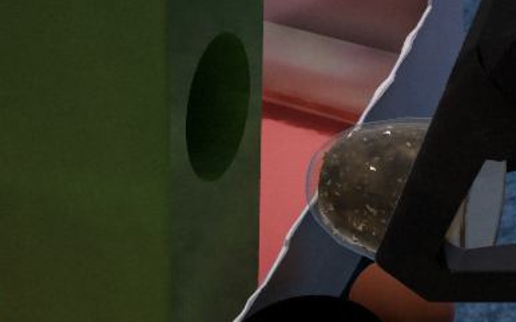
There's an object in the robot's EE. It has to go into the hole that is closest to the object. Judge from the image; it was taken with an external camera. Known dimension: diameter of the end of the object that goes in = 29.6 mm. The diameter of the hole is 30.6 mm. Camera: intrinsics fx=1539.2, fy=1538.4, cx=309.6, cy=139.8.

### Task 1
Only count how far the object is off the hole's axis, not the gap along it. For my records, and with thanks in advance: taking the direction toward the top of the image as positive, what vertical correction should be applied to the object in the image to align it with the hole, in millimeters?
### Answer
+11.2 mm
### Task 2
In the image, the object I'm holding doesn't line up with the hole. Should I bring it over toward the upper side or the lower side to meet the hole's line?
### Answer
upper
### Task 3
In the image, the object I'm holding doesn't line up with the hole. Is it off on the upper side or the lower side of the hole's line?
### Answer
lower
